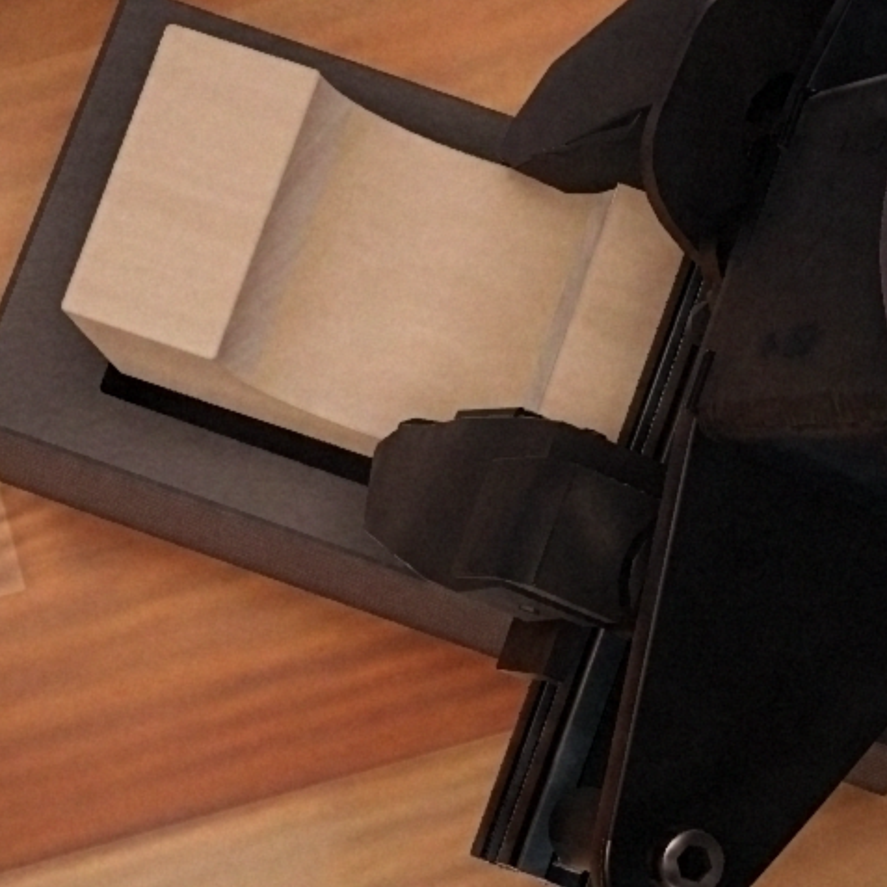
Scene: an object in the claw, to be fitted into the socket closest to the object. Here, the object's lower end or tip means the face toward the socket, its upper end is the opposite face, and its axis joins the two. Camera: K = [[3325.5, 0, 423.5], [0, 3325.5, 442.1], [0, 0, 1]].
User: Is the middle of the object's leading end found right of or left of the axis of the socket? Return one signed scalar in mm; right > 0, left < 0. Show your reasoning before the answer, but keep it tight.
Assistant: Lower end at (446, 332), socket at (449, 347)
Gap along the axis ≈ 6.4 mm
Pushed straight in, it lands at (446, 346)
Its miss has a component of 3.0 px left
Scale that way ≈ 9.82 px/mm
Offset = 3.0 / 9.82 = 0.3 mm
Final answer: -0.3

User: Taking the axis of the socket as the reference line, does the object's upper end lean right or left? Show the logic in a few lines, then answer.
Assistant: Lower end at (446, 332)
20 mm back along its center line: (427, 287)
If it were straight, that would be at (449, 283)
The difference has a component of 21.4 px left
At about 10.64 px/mm, that's 21.4 / 10.64 = 2.0 mm
Its upper end leans asin(2.0 / 20) = 6° that way, so its lower end points right
Final answer: left

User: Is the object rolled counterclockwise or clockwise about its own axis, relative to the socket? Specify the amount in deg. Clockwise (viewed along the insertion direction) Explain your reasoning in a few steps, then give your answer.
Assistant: Across its lower end, its midline runs from (167, 239) to (733, 426)
Matched to the socket, that would run from (167, 239) to (733, 426)
So it's rolled about 0°
Final answer: 0 deg

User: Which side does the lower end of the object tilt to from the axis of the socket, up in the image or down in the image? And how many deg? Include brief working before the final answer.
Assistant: Lower end at (446, 332)
20 mm back along its center line: (427, 287)
If it were straight, that would be at (449, 283)
The difference has a component of 3.1 px down in the image
At about 10.34 px/mm, that's 3.1 / 10.34 = 0.3 mm
Its upper end leans asin(0.3 / 20) = 1° that way, so its lower end points up in the image
Final answer: up, 1 deg

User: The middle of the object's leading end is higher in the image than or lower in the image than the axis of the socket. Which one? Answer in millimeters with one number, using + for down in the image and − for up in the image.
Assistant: -0.1
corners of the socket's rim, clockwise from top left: (210, 100), (797, 304), (694, 602), (97, 391)
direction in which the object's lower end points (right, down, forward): [0.10, 0.18, 0.98]
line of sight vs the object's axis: 13 deg
